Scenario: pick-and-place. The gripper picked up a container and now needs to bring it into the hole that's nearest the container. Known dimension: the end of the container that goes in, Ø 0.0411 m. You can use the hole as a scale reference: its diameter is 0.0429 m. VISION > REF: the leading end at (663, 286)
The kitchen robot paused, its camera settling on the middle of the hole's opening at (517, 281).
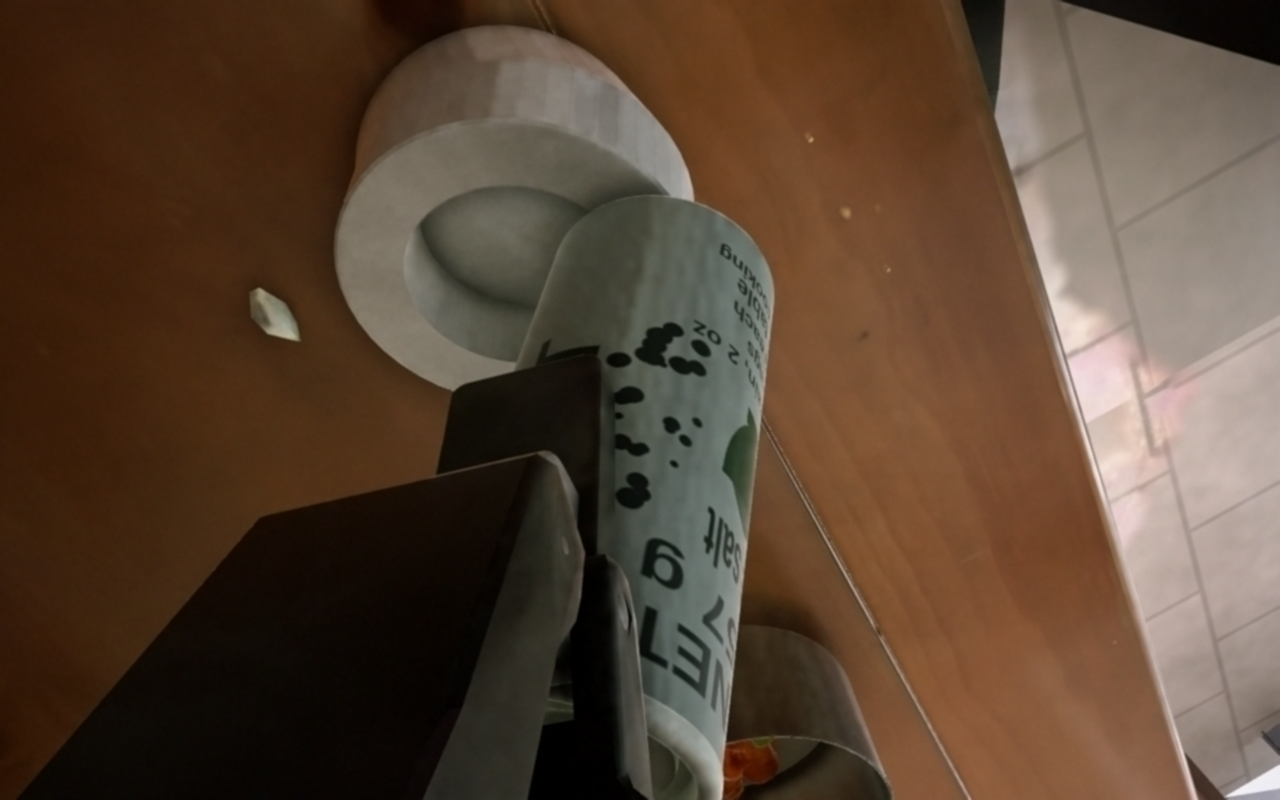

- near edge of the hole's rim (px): (517, 185)
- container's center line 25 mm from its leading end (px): (641, 377)
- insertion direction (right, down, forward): [0.00, -0.71, 0.70]
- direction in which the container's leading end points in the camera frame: [0.16, -0.69, 0.71]
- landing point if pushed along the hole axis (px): (662, 271)
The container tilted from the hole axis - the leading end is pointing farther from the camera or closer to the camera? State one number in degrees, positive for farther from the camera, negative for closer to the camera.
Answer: 1
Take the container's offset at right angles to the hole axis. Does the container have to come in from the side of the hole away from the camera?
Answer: No
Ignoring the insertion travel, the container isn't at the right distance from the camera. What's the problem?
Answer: It's too close to the camera.
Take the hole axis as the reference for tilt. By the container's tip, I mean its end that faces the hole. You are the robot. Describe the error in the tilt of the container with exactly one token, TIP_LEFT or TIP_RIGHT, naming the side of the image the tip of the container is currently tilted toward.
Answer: TIP_RIGHT
